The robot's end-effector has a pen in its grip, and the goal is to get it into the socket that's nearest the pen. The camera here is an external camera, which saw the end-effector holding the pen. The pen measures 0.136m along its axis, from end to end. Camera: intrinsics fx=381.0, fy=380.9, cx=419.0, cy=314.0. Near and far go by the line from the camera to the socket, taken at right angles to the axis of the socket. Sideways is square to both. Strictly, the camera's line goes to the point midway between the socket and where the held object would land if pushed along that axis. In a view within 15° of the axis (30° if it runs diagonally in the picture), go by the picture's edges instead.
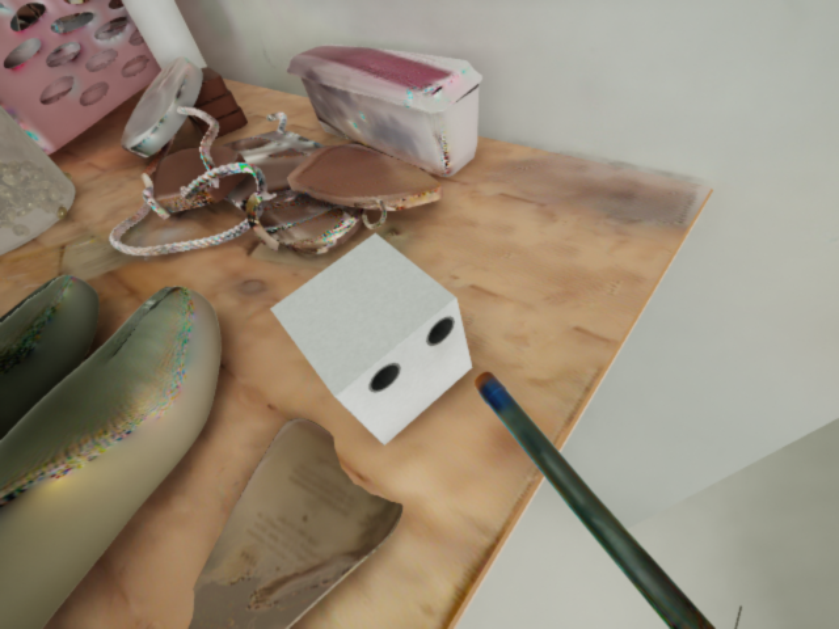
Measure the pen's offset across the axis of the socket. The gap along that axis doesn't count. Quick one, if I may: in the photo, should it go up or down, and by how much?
Up, 2.5 mm
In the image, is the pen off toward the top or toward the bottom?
Bottom
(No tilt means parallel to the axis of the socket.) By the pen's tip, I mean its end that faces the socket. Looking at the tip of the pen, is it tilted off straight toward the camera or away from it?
Away
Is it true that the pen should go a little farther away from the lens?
No
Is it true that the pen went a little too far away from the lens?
Yes
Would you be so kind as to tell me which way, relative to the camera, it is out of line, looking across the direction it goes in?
Away from the camera
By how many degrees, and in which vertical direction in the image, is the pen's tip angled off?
7° up
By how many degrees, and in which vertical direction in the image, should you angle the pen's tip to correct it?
7° down
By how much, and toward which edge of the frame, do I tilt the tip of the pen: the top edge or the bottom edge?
7° toward the bottom edge
